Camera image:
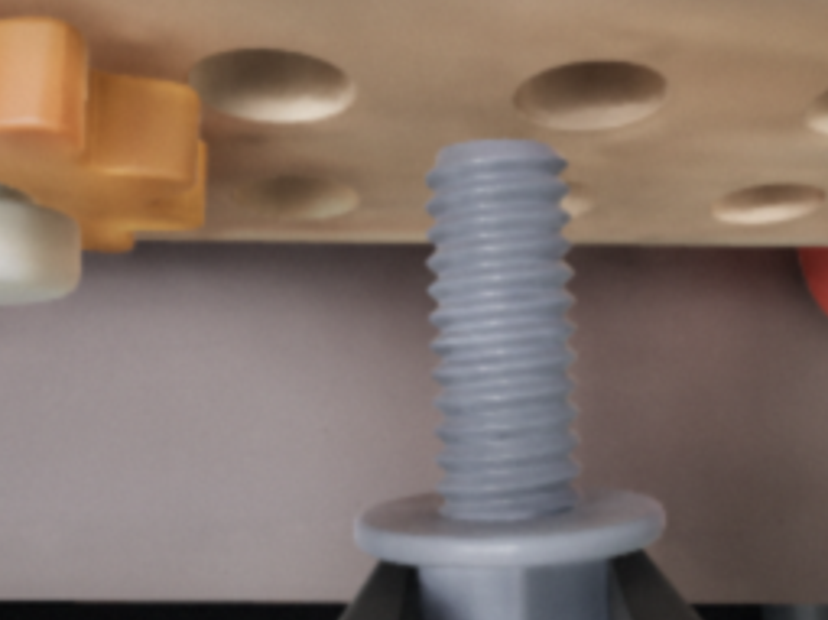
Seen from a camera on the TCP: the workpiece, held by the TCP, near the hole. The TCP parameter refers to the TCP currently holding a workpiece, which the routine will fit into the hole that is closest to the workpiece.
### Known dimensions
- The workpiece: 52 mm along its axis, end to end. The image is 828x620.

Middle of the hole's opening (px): (590, 97)
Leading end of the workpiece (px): (500, 150)
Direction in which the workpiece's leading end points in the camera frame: [-0.04, -1.00, 0.05]
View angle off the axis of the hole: 64 degrees
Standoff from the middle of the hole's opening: 6.9 mm
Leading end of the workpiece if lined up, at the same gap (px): (594, 153)
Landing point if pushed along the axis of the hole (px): (498, 93)
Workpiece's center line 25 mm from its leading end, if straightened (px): (508, 377)

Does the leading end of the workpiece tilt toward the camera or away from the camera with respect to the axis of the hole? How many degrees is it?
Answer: 12 degrees toward

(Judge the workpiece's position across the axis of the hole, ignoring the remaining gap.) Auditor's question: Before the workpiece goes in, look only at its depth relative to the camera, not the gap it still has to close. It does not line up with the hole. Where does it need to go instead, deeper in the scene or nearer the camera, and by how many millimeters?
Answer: Deeper in the scene, 2.3 mm
